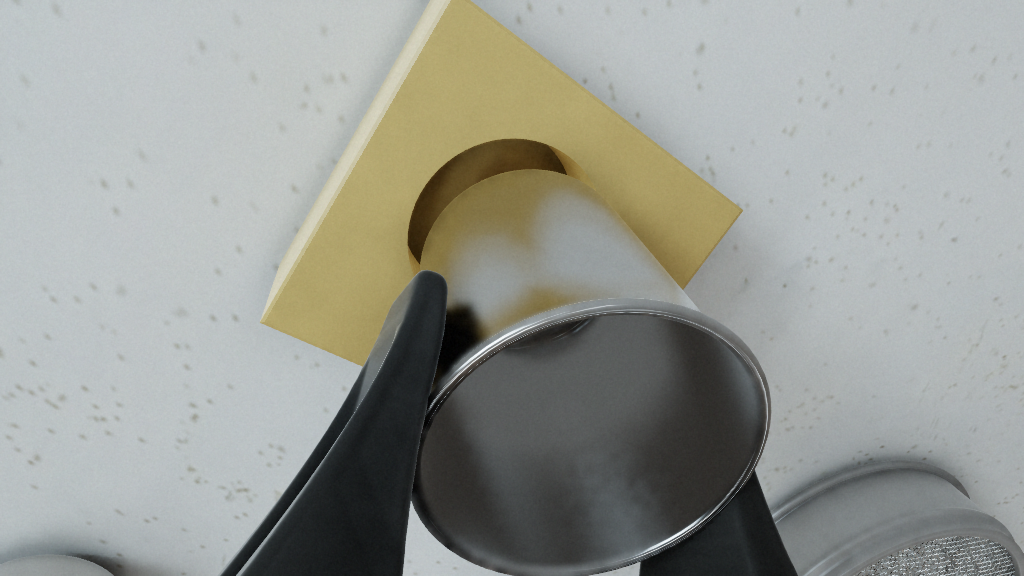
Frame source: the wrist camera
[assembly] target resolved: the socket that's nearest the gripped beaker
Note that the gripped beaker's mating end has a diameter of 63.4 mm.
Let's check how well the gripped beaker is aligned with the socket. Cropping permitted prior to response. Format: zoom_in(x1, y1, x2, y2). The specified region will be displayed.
zoom_in(320, 0, 790, 470)
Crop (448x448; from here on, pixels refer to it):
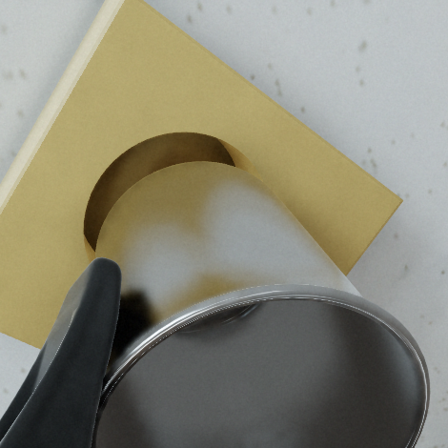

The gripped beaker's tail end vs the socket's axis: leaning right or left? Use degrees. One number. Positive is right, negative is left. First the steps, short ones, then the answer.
Leading end at (194, 252)
50 mm back along its center line: (228, 347)
If it were straight, that would be at (246, 327)
The difference has a component of 16.4 px left
At about 3.99 px/mm, that's 16.4 / 3.99 = 4.1 mm
Its tail end leans asin(4.1 / 50) = 5° that way, so its leading end points right
Answer: -5

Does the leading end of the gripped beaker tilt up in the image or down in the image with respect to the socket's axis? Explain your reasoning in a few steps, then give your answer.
Leading end at (194, 252)
50 mm back along its center line: (228, 347)
If it were straight, that would be at (246, 327)
The difference has a component of 19.6 px down in the image
At about 3.62 px/mm, that's 19.6 / 3.62 = 5.4 mm
Its tail end leans asin(5.4 / 50) = 6° that way, so its leading end points up in the image
Answer: up

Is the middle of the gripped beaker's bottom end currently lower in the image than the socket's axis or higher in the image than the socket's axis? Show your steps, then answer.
Leading end at (194, 252), socket at (180, 229)
Gap along the axis ≈ 12.1 mm
Pushed straight in, it lands at (185, 239)
Its miss has a component of 10.6 px down in the image
Scale that way ≈ 2.81 px/mm
Offset = 10.6 / 2.81 = 3.8 mm
Answer: lower

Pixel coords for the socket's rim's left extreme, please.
(83, 237)

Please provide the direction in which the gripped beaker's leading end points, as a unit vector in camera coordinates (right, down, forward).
[-0.15, -0.49, 0.86]

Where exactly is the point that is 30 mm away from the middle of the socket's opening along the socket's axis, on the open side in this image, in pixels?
(204, 263)

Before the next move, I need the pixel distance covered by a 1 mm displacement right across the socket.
2.9
